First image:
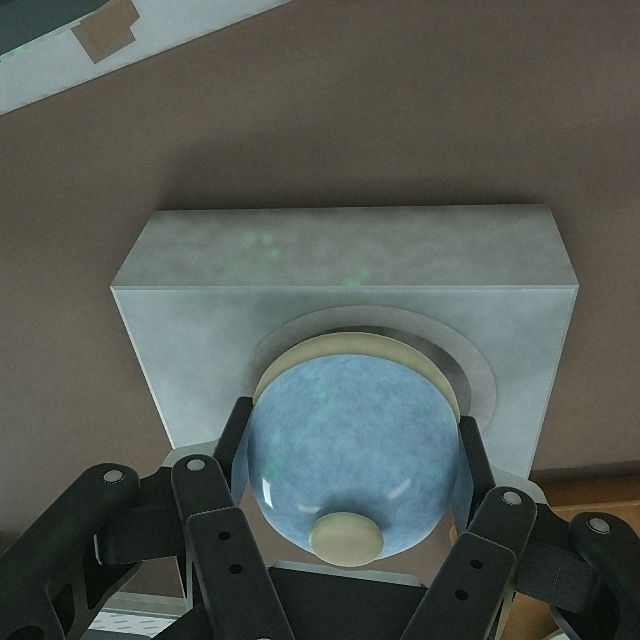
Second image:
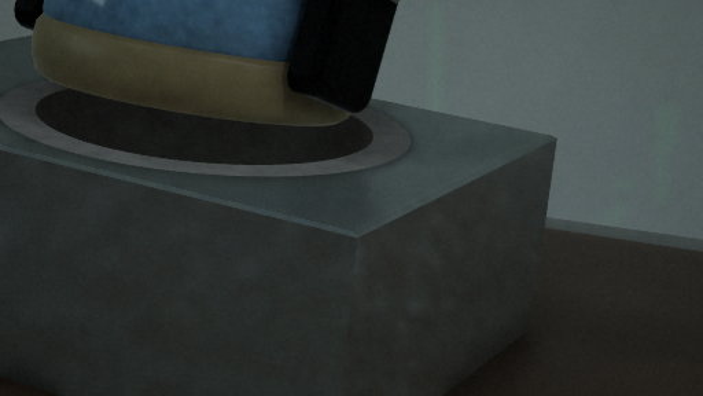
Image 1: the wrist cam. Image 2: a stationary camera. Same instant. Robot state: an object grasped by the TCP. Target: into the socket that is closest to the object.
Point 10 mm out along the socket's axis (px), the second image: [210, 69]
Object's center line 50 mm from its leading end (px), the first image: [345, 544]
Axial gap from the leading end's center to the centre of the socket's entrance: 4 mm
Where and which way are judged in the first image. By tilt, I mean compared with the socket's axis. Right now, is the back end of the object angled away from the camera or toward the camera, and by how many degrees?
Toward the camera, 8 degrees
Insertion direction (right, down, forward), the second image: [-0.10, 0.96, 0.27]
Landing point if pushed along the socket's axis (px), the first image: [355, 400]
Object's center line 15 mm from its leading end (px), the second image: [204, 20]
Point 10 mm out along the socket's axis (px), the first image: [365, 425]
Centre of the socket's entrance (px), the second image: [206, 119]
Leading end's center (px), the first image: [354, 409]
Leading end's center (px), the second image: [192, 95]
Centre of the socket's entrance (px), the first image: [367, 401]
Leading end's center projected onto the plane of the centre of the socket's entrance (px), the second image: [191, 115]
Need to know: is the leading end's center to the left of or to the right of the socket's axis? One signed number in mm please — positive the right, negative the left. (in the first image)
-4
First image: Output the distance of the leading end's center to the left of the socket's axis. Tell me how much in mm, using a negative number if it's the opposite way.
4
